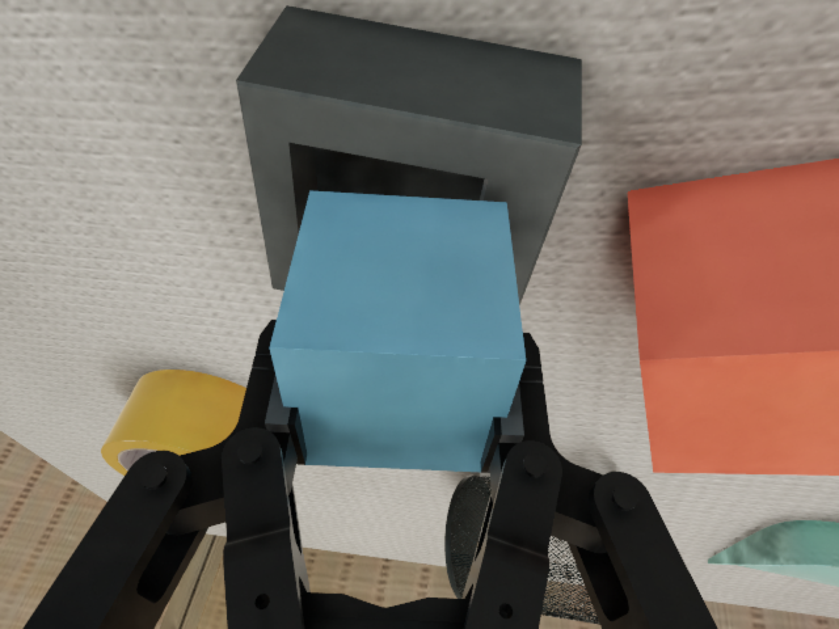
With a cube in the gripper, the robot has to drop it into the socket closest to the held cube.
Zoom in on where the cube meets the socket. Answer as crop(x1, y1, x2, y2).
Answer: crop(160, 40, 650, 530)
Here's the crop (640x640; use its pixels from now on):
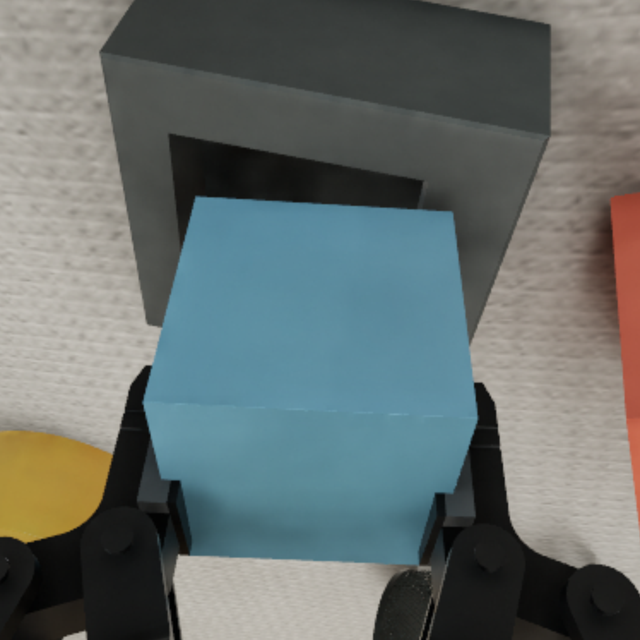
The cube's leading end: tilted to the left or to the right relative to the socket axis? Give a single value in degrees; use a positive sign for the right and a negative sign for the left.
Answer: -7
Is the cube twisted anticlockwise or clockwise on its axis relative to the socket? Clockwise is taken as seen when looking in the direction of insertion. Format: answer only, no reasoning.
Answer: Anticlockwise
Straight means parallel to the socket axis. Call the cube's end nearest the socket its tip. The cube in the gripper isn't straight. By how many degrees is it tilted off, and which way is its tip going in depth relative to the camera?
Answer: 5°, tip away from the camera
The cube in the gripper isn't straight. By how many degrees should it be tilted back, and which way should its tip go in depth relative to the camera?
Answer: 5°, tip toward the camera
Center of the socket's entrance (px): [292, 252]
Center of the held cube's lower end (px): [319, 296]
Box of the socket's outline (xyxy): [168, 132, 428, 346]
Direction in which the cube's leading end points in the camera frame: [0.02, -0.76, 0.65]
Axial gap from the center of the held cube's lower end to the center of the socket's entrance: 1.22 cm
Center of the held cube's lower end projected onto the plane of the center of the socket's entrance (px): [329, 257]
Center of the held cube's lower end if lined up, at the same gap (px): [280, 291]
